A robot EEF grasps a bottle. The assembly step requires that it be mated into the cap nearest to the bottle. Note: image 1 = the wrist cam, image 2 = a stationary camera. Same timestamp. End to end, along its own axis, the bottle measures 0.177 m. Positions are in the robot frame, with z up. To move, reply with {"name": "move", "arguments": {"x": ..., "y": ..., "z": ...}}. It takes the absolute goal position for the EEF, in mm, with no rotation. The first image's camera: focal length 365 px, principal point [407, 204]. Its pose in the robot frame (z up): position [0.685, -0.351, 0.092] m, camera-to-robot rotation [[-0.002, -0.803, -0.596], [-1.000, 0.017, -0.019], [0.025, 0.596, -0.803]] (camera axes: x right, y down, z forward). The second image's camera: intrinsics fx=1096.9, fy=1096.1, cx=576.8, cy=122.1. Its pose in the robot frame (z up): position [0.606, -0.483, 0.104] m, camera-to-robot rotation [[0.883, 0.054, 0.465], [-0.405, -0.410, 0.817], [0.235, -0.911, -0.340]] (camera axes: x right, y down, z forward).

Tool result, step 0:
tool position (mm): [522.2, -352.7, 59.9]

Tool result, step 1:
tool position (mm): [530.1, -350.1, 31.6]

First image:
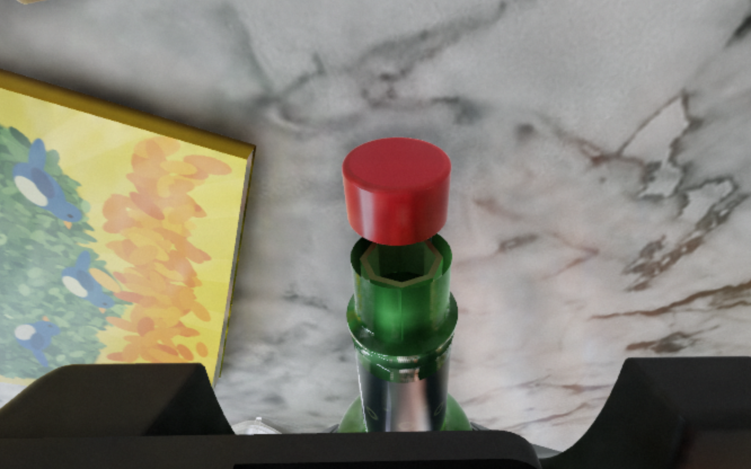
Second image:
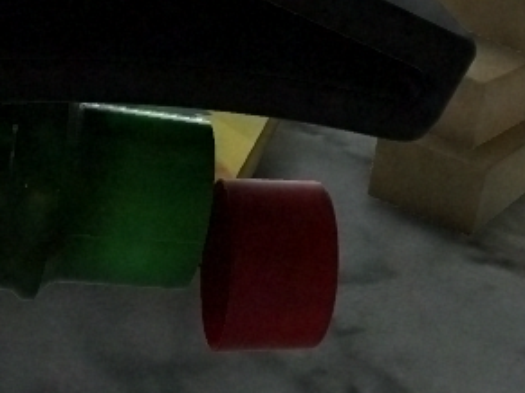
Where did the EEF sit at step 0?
[522.2, -352.7, 59.9]

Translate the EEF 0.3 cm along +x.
{"name": "move", "arguments": {"x": 533.1, "y": -350.1, "z": 31.6}}
